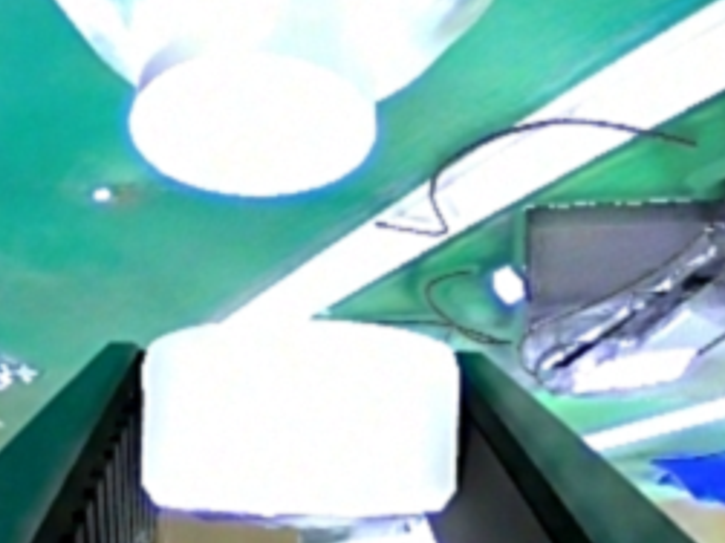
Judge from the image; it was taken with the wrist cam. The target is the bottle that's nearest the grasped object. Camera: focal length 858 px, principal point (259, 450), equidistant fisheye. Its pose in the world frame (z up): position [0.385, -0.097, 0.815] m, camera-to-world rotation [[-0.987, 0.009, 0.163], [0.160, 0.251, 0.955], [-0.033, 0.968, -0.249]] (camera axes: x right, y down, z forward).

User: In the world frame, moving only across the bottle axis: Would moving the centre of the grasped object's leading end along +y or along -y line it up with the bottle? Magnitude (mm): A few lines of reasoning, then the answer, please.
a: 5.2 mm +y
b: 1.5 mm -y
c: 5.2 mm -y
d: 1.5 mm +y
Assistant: Move right ≈ -6.5 mm, along [-0.99, 0.16, 0.00]
Move farther from the camera ≈ -4.2 mm, along [0.16, 0.99, 0.00]
y: -6.5 × 0.16 + -4.2 × 0.99 = -5.2 mm
Answer: c

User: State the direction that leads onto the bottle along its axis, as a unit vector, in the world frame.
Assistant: [0.00, 0.00, -1.00]

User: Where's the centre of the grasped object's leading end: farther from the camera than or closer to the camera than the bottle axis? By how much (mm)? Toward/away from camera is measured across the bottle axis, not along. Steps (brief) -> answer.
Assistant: Leading end at (301, 358), bottle at (252, 132)
Gap along the axis ≈ 28.3 mm
Pushed straight on, it lands at (304, 152)
Its miss has a component of 18.8 px farther from the camera
Scale that way ≈ 4.49 px/mm
Offset = 18.8 / 4.49 = 4.2 mm
Answer: farther, 4.2 mm

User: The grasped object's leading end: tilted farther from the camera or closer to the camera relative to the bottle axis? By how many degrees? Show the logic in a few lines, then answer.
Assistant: If it were straight, the grasped object would be seen about 69° from end-on
It's seen about 78° from end-on
Its back end leans 78 - 69 = 9° farther from the camera, so its leading end points closer to the camera
Answer: closer, 9°

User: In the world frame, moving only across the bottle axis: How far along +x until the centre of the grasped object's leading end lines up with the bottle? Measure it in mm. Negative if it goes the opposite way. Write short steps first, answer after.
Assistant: Move right ≈ -6.5 mm, along [-0.99, 0.16, 0.00]
Move farther from the camera ≈ -4.2 mm, along [0.16, 0.99, 0.00]
x: -6.5 × -0.99 + -4.2 × 0.16 = 5.8 mm
Answer: 5.8

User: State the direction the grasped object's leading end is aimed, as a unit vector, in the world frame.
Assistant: [-0.02, -0.15, -0.99]
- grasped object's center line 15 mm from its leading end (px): (298, 489)
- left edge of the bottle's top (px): (130, 131)
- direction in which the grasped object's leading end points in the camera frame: [0.03, -0.99, 0.11]
